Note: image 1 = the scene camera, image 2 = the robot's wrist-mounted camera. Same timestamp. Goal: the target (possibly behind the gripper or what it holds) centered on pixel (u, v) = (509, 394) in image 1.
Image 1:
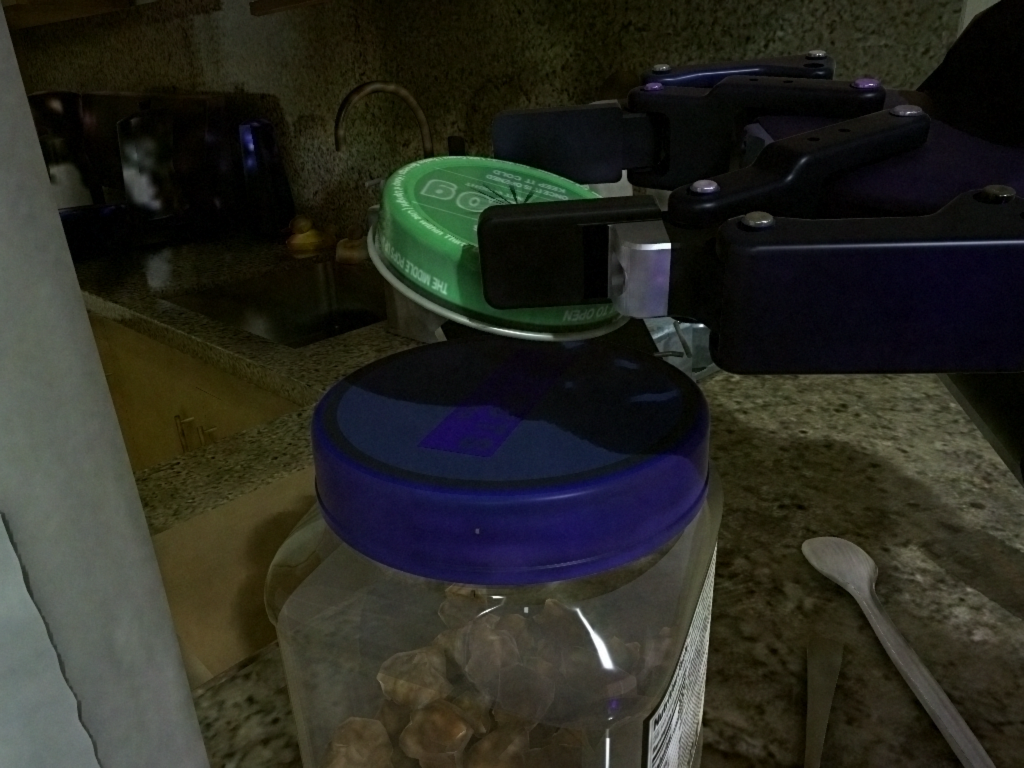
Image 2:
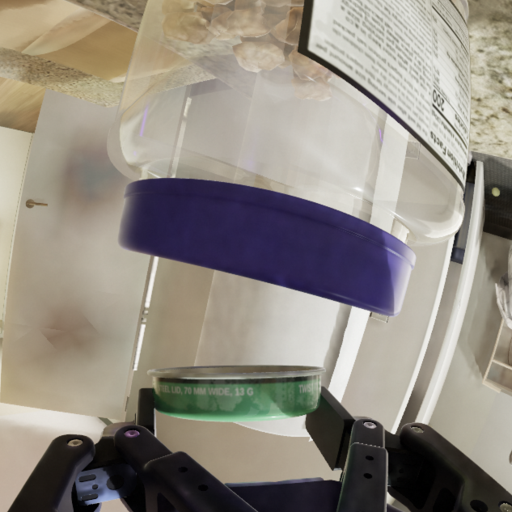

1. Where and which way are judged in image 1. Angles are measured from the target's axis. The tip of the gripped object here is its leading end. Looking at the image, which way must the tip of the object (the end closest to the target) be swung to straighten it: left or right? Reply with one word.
right
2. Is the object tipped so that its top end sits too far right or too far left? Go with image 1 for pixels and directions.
right
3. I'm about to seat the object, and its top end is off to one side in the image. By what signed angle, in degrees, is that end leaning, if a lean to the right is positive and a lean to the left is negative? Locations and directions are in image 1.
15°
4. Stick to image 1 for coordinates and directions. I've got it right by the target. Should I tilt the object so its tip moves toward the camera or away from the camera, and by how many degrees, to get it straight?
Tip toward the camera, 13°
